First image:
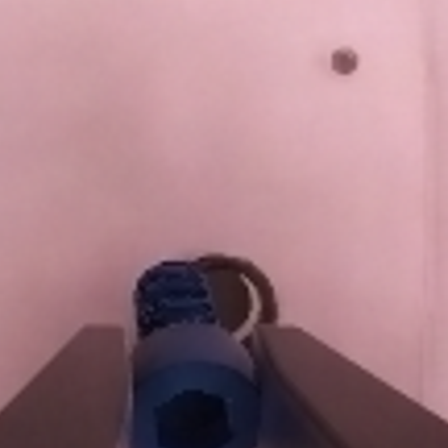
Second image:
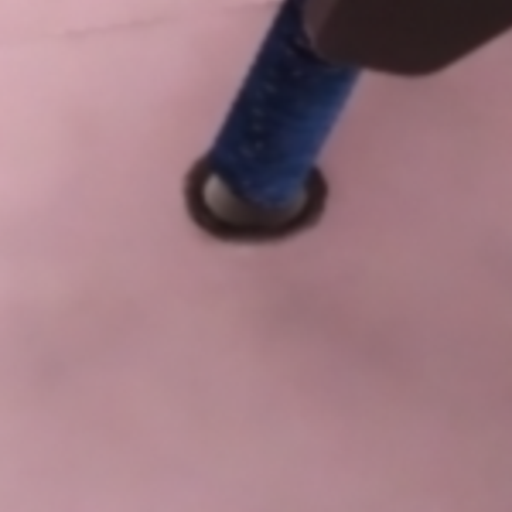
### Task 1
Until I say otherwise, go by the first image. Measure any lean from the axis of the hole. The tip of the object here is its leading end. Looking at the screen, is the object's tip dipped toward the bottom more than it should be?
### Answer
No

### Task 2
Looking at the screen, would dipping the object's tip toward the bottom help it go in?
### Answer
Yes

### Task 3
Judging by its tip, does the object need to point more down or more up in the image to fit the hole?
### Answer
down

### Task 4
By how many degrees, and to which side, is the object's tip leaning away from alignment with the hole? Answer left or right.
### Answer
1.7 degrees, left

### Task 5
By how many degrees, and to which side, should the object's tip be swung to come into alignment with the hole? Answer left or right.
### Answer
1.7 degrees, right

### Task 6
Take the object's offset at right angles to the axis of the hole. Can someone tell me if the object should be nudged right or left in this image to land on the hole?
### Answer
It should be nudged right.

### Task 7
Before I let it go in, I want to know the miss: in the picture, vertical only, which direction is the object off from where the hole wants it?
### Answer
Up

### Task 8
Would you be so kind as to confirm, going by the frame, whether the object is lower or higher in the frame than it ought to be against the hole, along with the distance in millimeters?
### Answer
Higher, 2.5 mm

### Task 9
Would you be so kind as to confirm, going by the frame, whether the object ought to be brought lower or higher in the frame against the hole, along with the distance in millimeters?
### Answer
Lower, 2.5 mm
